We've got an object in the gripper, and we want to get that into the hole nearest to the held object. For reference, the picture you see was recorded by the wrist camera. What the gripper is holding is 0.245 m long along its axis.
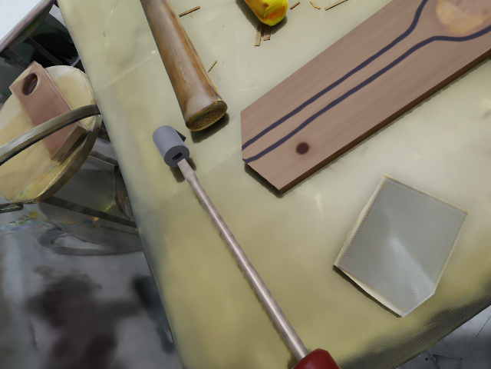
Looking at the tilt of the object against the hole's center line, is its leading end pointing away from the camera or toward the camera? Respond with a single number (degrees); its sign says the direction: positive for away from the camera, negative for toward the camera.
1.0
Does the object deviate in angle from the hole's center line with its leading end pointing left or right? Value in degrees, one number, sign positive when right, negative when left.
0.0
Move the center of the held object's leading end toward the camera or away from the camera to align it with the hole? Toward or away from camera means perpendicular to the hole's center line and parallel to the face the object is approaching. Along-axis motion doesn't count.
away
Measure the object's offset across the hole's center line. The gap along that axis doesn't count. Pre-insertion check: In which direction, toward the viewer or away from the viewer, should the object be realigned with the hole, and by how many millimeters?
Away from the viewer, 2.0 mm
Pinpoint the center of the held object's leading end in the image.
[181, 161]
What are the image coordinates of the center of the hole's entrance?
[177, 156]
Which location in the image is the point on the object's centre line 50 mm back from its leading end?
[207, 204]
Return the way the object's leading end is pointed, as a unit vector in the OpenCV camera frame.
[-0.50, -0.61, 0.62]
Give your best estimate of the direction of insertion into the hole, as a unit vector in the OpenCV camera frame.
[-0.50, -0.62, 0.61]
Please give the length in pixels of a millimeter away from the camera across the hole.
1.0
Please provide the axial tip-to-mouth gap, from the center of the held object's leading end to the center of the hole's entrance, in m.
0.0094 m
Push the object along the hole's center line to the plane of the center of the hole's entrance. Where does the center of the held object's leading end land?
[176, 154]
